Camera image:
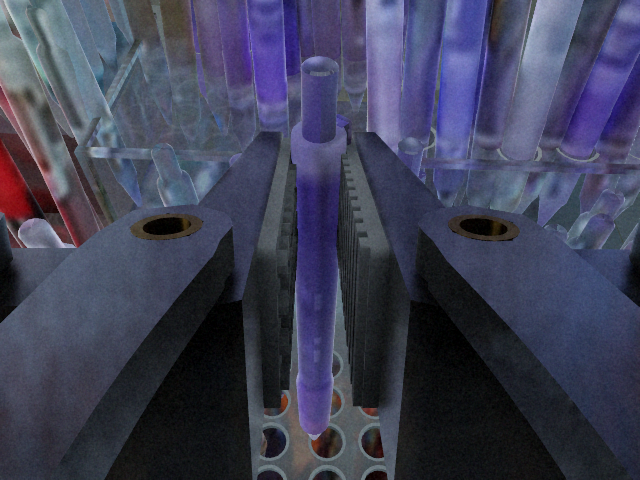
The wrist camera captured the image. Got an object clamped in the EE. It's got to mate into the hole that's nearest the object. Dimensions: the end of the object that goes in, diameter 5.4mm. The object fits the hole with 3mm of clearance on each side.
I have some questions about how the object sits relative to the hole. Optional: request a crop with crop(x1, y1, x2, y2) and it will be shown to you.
crop(250, 370, 360, 480)
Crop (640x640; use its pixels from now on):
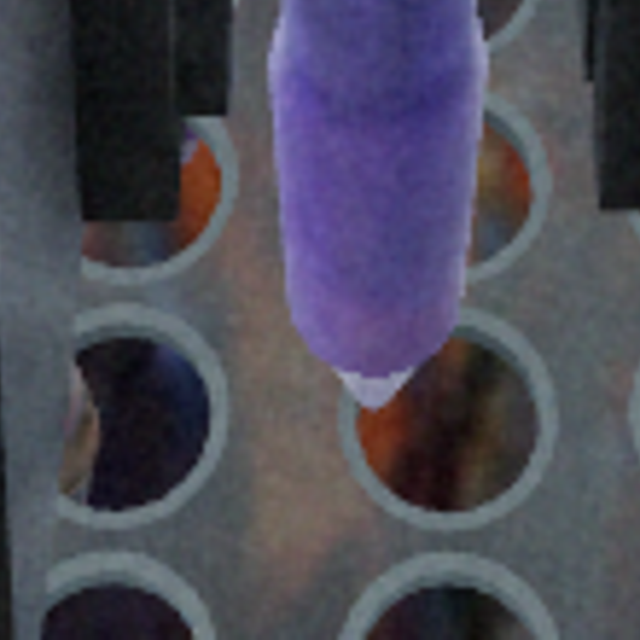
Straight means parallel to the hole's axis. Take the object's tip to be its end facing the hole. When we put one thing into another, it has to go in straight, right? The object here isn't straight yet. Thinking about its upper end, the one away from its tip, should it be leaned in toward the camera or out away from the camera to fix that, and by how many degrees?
In toward the camera, 5 degrees.
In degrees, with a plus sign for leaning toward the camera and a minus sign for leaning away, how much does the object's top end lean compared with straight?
-5°
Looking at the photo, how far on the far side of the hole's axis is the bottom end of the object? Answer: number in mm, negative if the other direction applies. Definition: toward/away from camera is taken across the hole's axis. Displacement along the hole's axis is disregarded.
0.7
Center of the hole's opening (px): (447, 415)
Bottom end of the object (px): (373, 400)
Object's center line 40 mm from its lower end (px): (377, 94)
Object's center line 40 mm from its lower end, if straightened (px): (366, 152)
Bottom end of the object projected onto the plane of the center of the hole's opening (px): (373, 403)
